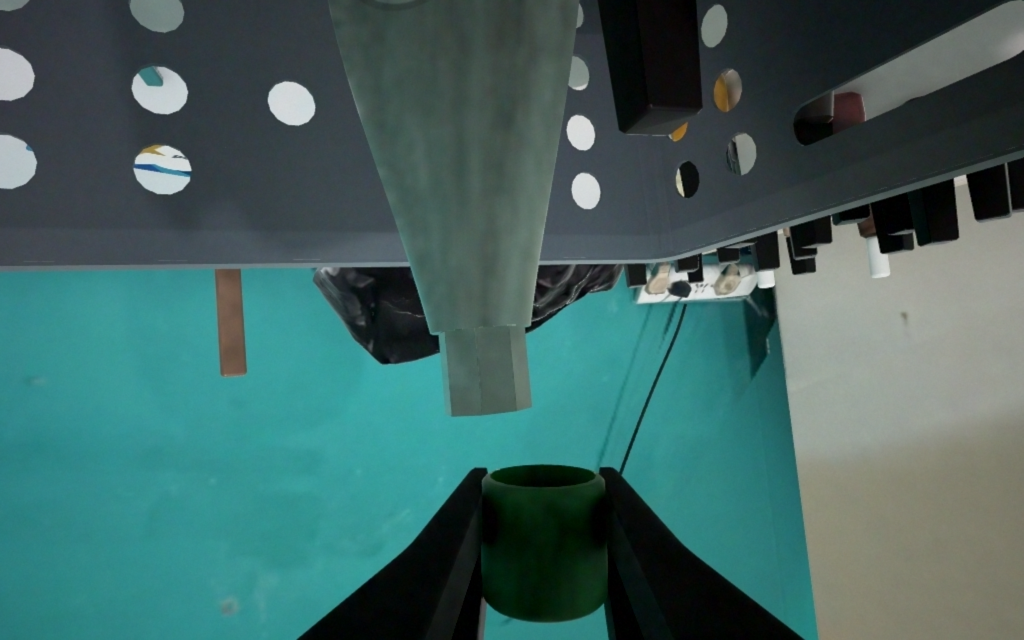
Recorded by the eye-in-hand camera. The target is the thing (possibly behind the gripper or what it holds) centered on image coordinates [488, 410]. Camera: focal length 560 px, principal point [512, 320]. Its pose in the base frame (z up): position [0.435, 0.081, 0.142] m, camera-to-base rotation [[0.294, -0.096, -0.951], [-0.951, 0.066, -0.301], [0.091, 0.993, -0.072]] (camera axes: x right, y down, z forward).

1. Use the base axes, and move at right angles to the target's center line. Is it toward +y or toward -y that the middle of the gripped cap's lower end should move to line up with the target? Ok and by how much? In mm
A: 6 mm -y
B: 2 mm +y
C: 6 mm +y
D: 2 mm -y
C
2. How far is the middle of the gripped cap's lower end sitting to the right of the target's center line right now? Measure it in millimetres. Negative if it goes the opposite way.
+9
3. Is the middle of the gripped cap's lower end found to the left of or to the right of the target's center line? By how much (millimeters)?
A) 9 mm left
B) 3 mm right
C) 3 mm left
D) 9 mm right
D
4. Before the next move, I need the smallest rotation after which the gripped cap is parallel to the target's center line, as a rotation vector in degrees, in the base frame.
[4, 2, 0]
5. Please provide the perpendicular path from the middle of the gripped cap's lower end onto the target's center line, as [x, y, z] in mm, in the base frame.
[-13.8, 5.7, 0.0]
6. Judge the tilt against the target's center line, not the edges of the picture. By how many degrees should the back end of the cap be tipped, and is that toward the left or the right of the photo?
5°, toward the right.
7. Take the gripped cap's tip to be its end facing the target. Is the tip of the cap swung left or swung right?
It's swung right.
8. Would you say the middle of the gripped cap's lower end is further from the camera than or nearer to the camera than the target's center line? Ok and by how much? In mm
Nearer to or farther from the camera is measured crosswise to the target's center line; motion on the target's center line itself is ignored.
Nearer, 12 mm
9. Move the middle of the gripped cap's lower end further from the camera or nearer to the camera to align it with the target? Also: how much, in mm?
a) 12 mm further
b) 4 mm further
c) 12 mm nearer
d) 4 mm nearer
a
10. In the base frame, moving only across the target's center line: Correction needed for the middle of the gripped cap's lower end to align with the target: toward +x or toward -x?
-x
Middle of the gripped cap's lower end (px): [542, 474]
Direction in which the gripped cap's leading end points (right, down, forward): [-0.01, -1.00, 0.06]
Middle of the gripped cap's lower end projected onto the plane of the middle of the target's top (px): [536, 411]
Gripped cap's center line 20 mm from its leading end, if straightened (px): [553, 586]
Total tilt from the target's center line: 5 degrees
